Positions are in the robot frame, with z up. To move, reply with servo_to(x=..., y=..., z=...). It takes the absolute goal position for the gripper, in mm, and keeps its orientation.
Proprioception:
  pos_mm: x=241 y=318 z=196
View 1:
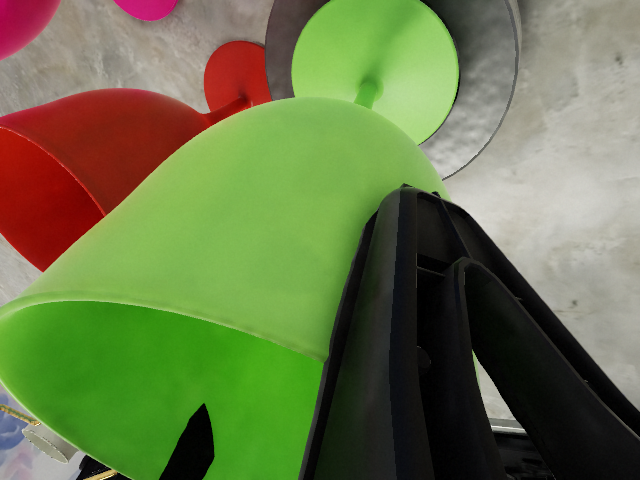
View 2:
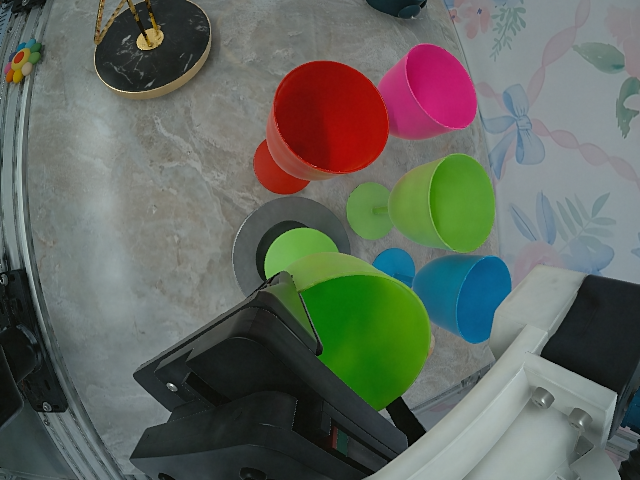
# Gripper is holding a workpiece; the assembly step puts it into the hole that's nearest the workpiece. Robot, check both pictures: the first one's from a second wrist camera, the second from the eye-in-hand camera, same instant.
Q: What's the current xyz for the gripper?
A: x=241 y=318 z=196
